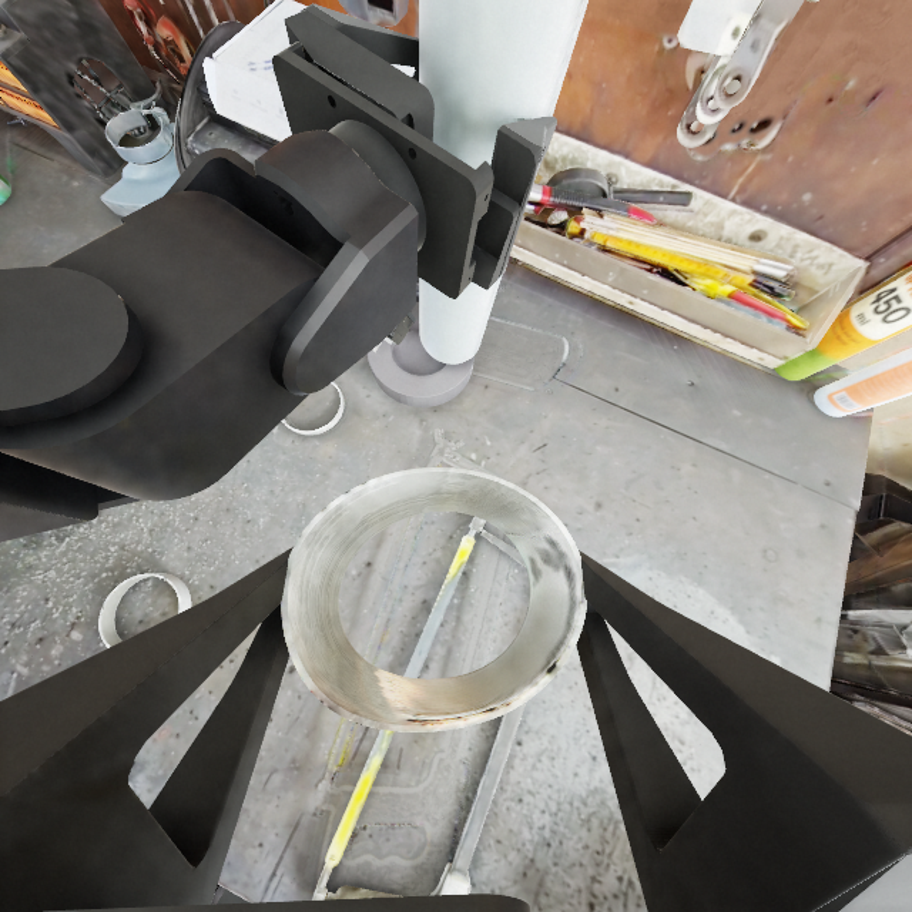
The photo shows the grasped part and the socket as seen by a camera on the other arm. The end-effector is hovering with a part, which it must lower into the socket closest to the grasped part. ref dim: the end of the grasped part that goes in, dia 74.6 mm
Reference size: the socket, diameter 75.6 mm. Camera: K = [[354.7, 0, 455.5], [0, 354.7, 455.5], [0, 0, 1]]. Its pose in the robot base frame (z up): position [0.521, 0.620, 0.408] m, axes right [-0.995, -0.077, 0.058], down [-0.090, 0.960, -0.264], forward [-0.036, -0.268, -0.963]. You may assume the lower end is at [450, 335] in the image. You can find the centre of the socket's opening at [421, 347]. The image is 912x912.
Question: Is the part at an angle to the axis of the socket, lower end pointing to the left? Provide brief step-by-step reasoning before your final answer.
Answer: Lower end at [450, 335]
50 mm back along its center line: [454, 309]
If it were straight, that would be at [452, 307]
The difference has a component of 1.9 px to the right
At about 0.95 px/mm, that's 1.9 / 0.95 = 2.0 mm
Its back end leans asin(2.0 / 50) = 2° that way, so its lower end points to the left
Final answer: yes

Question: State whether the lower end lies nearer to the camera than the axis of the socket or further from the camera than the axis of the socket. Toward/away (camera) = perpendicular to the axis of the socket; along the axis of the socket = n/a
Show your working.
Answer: Lower end at [450, 335], socket at [421, 347]
Gap along the axis ≈ 8.5 mm
Pushed straight in, it lands at [450, 339]
Its miss has a component of 8.3 px further from the camera
Scale that way ≈ 0.73 px/mm
Offset = 8.3 / 0.73 = 11.4 mm
Final answer: further

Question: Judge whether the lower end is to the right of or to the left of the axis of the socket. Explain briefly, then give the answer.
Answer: Lower end at [450, 335], socket at [421, 347]
Gap along the axis ≈ 8.5 mm
Pushed straight in, it lands at [450, 339]
Its miss has a component of 28.8 px to the right
Scale that way ≈ 0.83 px/mm
Offset = 28.8 / 0.83 = 34.7 mm
Final answer: right

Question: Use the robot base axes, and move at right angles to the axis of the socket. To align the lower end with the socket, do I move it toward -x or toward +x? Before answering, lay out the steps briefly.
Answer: Move to the right ≈ -34.7 mm, along [-1.00, -0.09, 0.00]
Move further from the camera ≈ -11.4 mm, along [0.09, -1.00, 0.00]
x: -34.7 × -1.0 + -11.4 × 0.09 = 33.7 mm
Final answer: +x

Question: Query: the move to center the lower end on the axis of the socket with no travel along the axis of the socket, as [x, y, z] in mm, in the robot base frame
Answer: [33.6, 14.3, 0.0]

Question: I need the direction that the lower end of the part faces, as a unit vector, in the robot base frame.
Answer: [0.04, -0.04, -1.00]

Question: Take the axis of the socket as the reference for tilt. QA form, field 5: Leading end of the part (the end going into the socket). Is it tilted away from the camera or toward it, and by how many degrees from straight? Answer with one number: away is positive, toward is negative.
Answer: 2°

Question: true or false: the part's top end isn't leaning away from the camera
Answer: true

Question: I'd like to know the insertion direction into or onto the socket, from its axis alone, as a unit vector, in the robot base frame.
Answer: [0.00, 0.00, -1.00]

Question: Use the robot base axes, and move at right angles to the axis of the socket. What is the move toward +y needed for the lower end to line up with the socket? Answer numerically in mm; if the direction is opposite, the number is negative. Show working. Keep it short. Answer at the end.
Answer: Move to the right ≈ -34.7 mm, along [-1.00, -0.09, 0.00]
Move further from the camera ≈ -11.4 mm, along [0.09, -1.00, 0.00]
y: -34.7 × -0.09 + -11.4 × -1.0 = 14.5 mm
Final answer: 14.5

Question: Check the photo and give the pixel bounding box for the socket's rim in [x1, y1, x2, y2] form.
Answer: [390, 320, 452, 375]

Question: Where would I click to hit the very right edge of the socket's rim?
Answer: [453, 348]

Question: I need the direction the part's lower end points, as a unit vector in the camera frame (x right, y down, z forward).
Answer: [-0.10, 0.22, 0.97]
